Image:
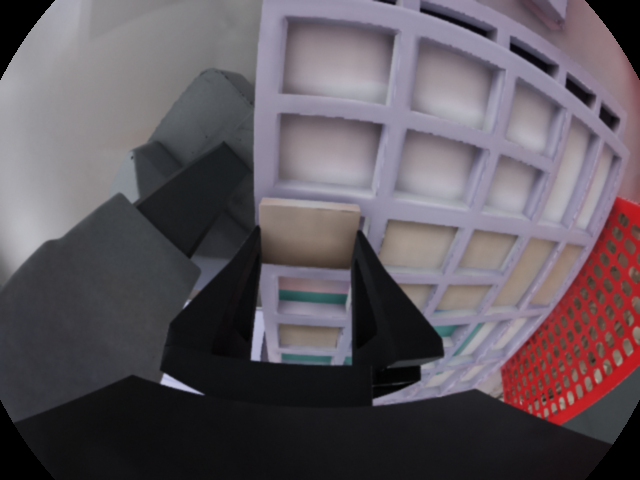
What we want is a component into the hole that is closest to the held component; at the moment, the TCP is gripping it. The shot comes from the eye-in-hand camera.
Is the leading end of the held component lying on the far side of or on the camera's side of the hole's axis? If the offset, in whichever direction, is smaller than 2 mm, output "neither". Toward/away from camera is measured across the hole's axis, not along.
camera's side
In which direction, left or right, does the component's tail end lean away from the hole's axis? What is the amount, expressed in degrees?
0 degrees
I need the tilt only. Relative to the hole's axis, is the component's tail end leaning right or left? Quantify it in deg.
0 degrees
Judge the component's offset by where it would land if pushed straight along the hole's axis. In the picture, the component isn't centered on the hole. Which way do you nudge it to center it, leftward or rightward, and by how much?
Rightward, 7.1 mm
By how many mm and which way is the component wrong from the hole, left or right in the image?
7.1 mm left
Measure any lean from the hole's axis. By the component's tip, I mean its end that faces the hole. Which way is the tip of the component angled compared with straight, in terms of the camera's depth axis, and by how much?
Away from the camera, 3°
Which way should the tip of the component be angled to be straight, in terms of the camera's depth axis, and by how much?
Toward the camera, 3°
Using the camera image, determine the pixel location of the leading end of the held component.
(308, 230)
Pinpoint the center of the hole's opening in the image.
(319, 242)
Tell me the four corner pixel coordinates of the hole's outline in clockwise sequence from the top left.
(273, 209), (371, 217), (359, 271), (274, 265)
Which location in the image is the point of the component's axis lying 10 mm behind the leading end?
(307, 239)
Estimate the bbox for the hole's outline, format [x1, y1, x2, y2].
[273, 209, 371, 271]
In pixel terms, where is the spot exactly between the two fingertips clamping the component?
(308, 234)
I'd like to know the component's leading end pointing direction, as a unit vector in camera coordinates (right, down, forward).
[-0.01, -0.51, 0.86]
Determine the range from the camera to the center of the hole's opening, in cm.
15.0 cm
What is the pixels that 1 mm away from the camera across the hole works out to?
1.4
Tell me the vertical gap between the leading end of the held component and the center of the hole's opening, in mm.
3.9 mm
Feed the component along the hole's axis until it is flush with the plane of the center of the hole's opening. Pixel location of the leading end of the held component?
(308, 227)
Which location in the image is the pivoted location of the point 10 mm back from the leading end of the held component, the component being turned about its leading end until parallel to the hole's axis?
(307, 240)
